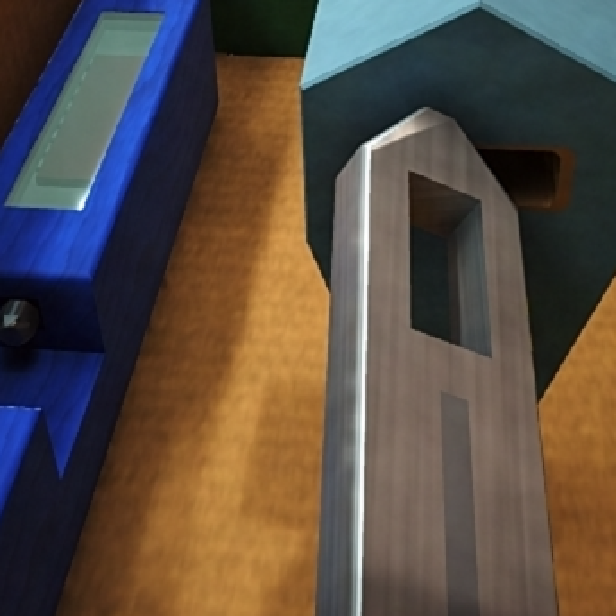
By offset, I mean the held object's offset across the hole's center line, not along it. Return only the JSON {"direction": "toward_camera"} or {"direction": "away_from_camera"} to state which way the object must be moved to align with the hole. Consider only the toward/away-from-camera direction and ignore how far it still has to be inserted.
{"direction": "away_from_camera"}
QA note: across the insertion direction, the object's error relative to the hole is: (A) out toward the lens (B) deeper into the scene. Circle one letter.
A
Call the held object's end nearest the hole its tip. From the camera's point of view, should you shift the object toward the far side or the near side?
The far side
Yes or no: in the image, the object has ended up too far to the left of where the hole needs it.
Yes
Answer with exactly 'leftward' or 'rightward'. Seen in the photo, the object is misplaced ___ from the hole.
leftward
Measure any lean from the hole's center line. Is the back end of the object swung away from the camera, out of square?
Yes
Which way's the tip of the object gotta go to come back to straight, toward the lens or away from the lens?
Away
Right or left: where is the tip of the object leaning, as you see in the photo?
left
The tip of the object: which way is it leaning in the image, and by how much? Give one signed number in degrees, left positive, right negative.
3°
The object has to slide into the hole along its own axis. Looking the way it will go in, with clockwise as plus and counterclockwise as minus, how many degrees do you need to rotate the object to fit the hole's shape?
-29°
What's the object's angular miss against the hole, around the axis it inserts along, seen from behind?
29 degrees clockwise
